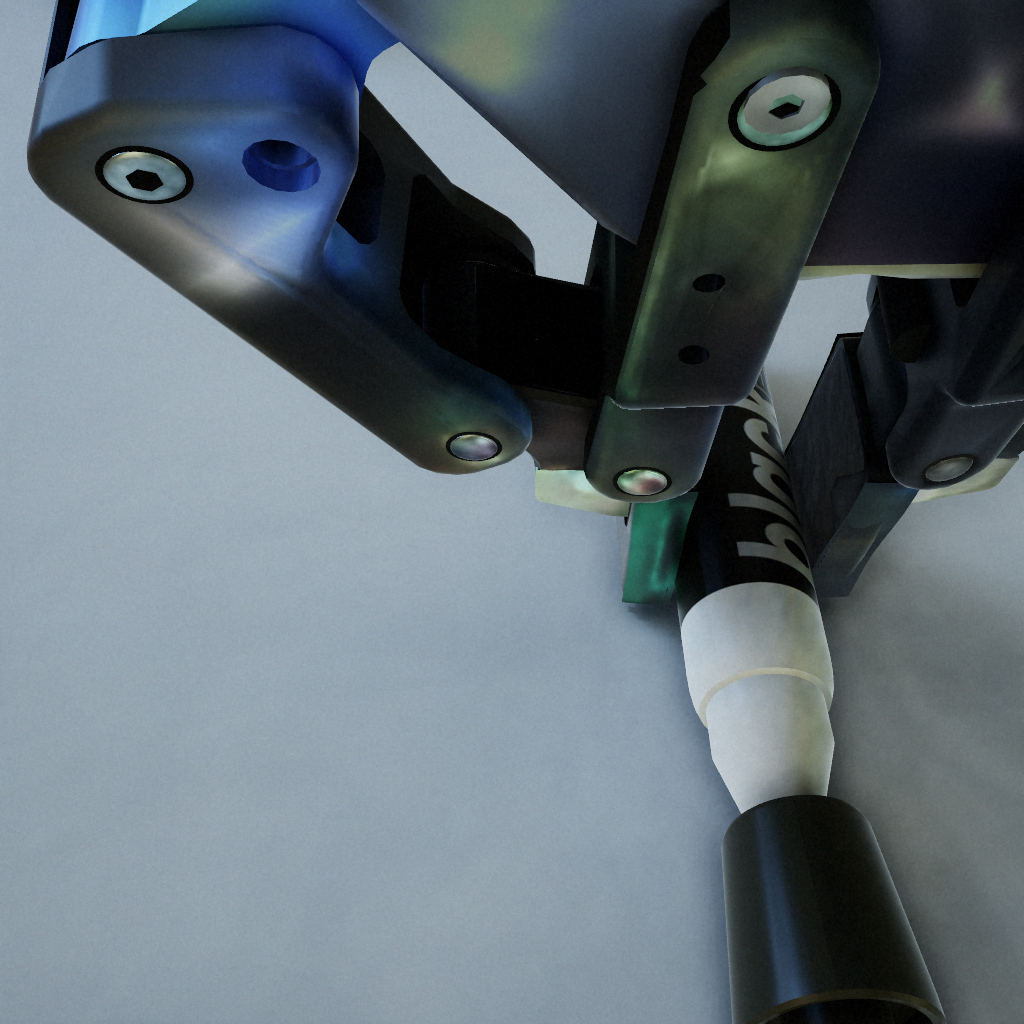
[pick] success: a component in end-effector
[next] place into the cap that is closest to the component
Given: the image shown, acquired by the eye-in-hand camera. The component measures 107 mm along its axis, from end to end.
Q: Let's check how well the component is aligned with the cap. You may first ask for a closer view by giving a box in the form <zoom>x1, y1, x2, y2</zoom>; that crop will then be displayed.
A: <zoom>494, 480, 1024, 1010</zoom>
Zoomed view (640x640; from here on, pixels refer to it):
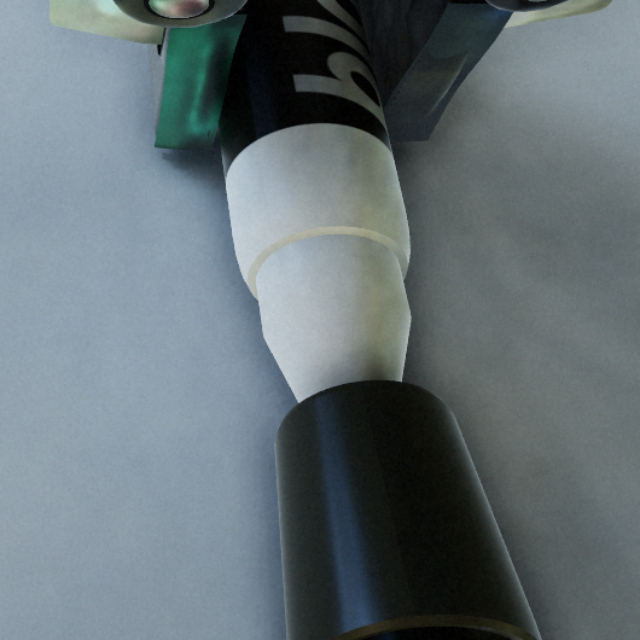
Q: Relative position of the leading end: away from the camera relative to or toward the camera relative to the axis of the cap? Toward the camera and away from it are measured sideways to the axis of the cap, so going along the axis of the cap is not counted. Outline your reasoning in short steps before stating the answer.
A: Leading end at [353, 417], cap at [363, 431]
Gap along the axis ≈ 3.1 mm
Pushed straight in, it lands at [359, 446]
Its miss has a component of 14.1 px away from the camera
Scale that way ≈ 6.11 px/mm
Offset = 14.1 / 6.11 = 2.3 mm
Answer: away
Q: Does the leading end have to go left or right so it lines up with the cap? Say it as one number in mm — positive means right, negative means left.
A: 0.7
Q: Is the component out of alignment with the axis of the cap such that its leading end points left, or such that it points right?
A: left
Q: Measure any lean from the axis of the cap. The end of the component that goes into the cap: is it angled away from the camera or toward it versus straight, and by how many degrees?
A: Away from the camera, 4°
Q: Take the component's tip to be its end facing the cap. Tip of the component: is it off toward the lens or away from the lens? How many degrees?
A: Away from the lens, 4°
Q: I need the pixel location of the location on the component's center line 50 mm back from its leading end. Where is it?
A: [283, 36]
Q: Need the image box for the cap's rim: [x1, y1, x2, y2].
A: [282, 383, 445, 475]
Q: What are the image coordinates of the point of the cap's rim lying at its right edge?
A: [446, 418]
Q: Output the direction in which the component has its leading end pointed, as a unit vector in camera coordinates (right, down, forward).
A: [0.00, 0.71, -0.70]
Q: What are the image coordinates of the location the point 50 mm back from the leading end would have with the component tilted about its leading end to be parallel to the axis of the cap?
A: [274, 61]
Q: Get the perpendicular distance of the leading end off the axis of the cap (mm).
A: 2.4 mm
